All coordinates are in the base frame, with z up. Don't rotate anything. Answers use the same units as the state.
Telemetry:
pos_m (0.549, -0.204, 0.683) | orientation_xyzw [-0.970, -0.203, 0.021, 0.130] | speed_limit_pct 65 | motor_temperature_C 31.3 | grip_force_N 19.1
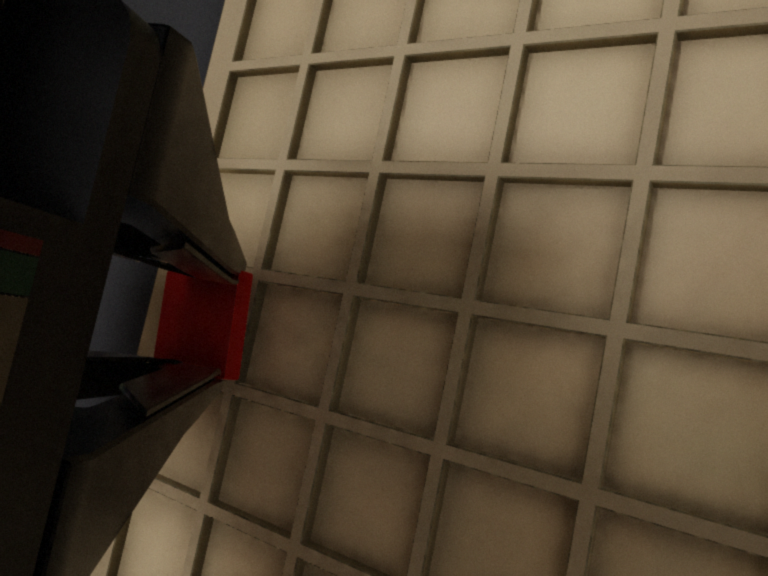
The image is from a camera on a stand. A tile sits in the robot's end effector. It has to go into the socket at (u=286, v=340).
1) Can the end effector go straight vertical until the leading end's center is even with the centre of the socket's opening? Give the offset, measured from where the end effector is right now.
(0.000, 0.000, -0.010)

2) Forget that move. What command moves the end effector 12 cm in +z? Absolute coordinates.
(0.549, -0.204, 0.803)
